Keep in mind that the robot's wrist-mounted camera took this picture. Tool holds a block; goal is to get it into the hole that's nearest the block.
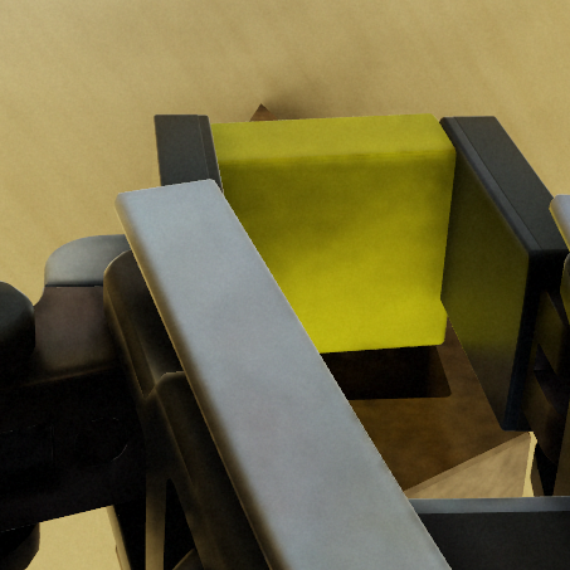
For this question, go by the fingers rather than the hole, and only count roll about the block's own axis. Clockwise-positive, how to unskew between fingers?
+6°
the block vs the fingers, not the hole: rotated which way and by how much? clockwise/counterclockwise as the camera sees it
counterclockwise, 6°
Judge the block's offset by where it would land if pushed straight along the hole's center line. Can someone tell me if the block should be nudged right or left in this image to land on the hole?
It should be nudged right.
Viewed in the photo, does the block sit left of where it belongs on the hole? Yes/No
Yes
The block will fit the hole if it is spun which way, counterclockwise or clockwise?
clockwise
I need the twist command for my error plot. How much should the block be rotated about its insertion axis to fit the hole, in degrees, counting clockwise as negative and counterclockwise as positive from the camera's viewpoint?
-7°
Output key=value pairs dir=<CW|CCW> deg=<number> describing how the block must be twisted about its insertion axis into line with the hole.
dir=CW deg=7
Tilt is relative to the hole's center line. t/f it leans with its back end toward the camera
false
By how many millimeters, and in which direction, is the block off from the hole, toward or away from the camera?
1 mm away from the camera
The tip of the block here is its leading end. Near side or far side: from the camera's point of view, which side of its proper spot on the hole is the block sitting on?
Far side
